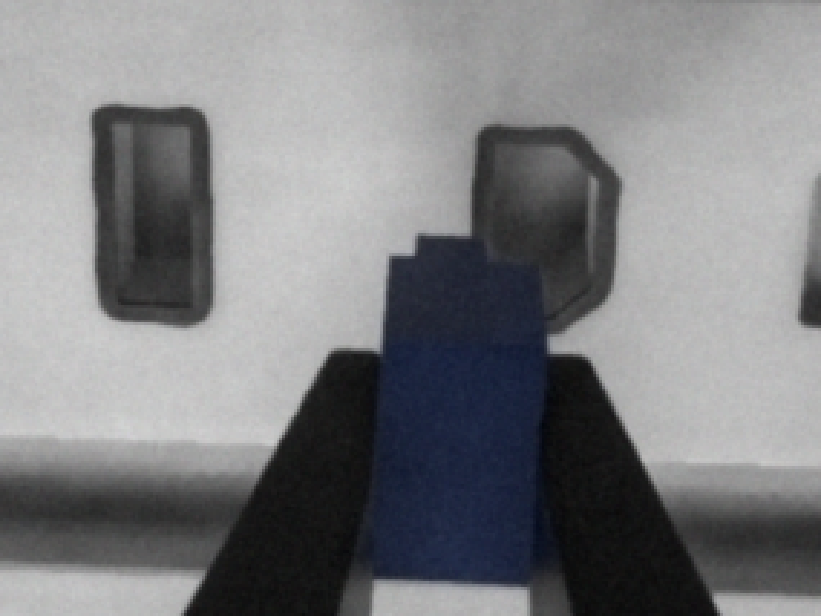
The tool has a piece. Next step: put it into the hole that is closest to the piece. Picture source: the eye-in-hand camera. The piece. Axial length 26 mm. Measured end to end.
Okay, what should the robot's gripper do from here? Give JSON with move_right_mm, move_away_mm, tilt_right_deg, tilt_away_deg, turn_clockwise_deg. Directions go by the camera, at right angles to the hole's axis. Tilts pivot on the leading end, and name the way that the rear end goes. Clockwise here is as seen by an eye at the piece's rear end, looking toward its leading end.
{"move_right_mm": 8.1, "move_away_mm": -1.9, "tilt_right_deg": -1, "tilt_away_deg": 4, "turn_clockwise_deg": 0}

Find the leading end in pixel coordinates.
(457,321)

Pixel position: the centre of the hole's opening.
(543,234)

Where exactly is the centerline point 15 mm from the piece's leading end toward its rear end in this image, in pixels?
(457,397)

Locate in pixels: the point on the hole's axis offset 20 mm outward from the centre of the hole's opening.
(550,338)

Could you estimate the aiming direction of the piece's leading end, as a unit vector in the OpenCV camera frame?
[0.01, -0.32, 0.95]

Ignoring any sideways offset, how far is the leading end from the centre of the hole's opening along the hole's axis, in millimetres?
13.2 mm

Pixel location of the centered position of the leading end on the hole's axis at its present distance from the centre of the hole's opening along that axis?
(548,300)

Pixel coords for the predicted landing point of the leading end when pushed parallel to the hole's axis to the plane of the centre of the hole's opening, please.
(458,254)
